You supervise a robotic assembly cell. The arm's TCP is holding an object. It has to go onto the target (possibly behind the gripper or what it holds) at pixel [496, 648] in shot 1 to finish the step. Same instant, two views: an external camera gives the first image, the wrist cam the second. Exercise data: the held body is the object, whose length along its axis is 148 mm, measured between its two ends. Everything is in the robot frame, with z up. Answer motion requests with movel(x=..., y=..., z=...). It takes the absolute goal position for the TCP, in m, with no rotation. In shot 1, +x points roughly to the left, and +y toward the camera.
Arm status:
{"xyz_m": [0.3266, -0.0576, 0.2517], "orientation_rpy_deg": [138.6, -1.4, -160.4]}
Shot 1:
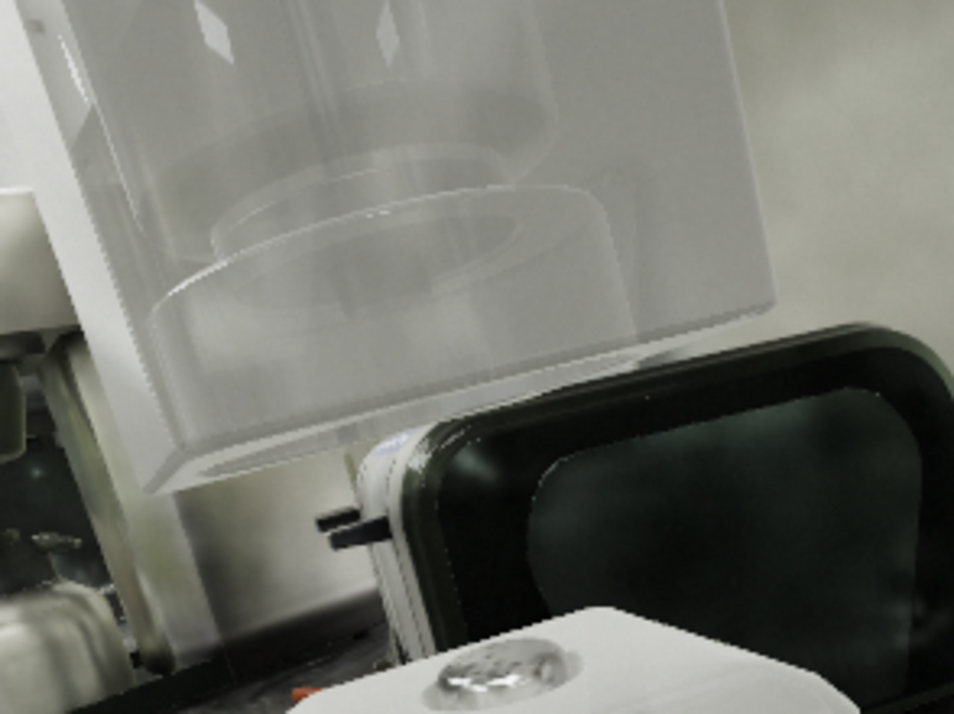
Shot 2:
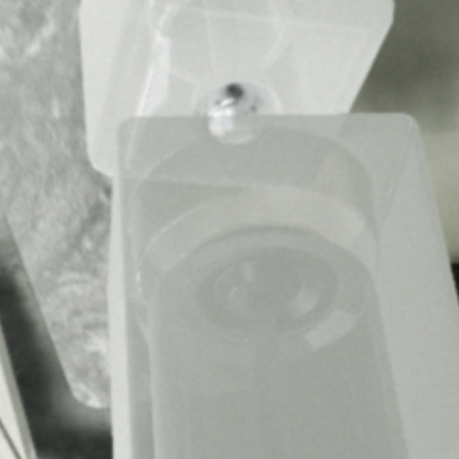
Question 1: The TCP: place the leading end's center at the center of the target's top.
movel(x=0.3251, y=-0.0557, z=0.2294)

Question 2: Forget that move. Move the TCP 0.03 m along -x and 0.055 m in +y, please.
movel(x=0.2966, y=-0.0026, z=0.2517)
